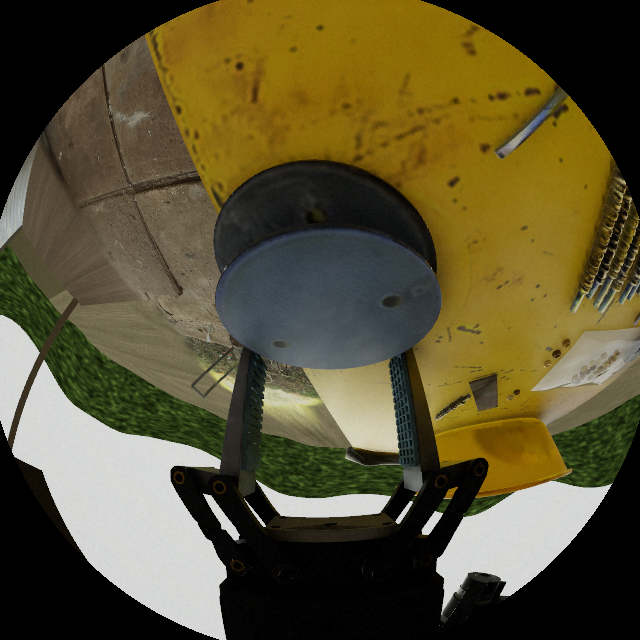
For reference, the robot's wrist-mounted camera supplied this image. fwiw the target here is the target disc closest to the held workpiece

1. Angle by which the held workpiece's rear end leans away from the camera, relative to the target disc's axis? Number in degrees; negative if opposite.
1
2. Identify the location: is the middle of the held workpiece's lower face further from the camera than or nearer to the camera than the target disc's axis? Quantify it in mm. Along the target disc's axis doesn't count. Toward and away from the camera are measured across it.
11.9 mm further
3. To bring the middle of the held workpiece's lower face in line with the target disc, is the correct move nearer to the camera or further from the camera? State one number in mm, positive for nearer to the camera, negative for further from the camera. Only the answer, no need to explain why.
11.9
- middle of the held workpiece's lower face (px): (328, 321)
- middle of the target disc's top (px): (317, 278)
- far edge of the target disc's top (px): (305, 338)
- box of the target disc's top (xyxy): [213, 160, 437, 343]
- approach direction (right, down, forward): [0.19, -0.78, 0.60]
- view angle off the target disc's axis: 44°
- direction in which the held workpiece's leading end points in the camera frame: [0.02, -0.82, 0.57]
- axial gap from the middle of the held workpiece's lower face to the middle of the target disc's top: 9.5 mm
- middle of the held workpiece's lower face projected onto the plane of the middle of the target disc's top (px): (332, 303)
